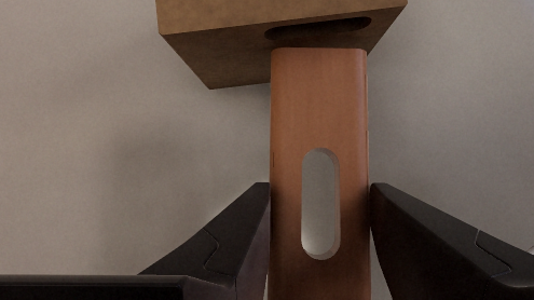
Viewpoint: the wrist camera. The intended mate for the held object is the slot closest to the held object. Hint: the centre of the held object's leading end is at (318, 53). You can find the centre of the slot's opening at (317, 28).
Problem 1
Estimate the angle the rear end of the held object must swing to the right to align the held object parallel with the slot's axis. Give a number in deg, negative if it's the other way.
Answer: 6.8

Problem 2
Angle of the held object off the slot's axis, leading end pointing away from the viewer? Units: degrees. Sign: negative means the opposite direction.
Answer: 5.3

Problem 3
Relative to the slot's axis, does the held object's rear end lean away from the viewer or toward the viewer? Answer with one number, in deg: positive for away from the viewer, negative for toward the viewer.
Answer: -5.3

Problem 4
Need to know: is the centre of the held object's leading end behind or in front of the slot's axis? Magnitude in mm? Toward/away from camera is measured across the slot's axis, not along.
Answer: Behind, 10 mm

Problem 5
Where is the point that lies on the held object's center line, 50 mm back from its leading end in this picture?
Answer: (318, 221)

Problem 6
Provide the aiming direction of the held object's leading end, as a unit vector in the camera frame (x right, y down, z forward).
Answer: [0.01, -0.99, 0.14]

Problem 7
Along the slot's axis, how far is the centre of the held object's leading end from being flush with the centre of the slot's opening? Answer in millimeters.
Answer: 4 mm

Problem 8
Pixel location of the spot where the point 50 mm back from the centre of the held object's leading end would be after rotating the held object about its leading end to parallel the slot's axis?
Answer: (339, 219)

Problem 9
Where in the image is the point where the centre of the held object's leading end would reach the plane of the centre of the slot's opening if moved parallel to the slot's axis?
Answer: (316, 41)
